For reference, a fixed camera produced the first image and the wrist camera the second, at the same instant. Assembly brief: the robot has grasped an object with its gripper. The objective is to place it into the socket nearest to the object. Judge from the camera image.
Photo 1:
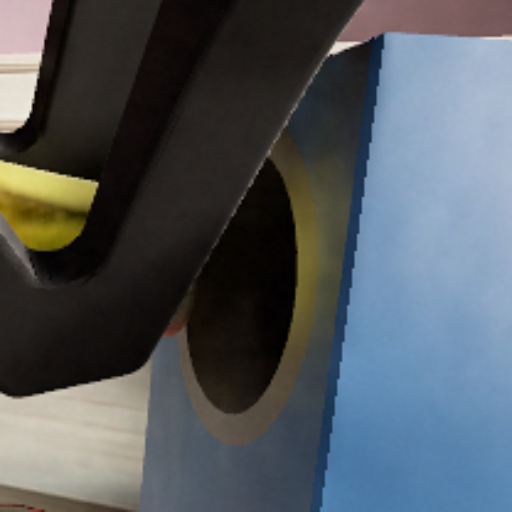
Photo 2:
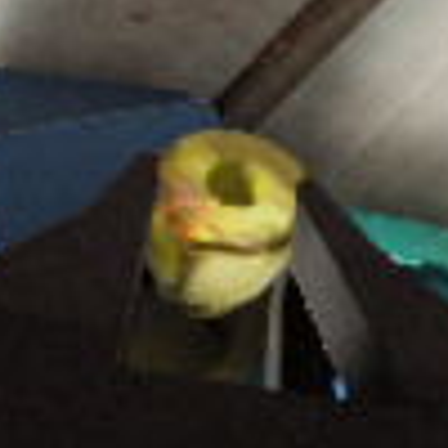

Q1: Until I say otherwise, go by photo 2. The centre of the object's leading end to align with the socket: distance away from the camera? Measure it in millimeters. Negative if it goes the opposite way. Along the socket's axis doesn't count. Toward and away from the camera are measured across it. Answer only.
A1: -3.7
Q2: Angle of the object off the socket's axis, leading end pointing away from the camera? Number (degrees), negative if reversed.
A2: 0
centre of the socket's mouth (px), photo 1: (231,284)
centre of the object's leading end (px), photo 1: (176,277)
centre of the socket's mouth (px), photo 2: (157,304)
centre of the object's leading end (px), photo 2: (198,282)
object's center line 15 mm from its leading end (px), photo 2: (222,219)
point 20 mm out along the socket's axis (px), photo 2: (191,223)
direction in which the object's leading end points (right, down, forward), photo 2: [-0.24, 0.57, 0.79]
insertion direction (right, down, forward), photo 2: [-0.26, 0.55, 0.79]
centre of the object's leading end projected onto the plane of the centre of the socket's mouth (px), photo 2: (191,297)
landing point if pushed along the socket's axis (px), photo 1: (211,278)
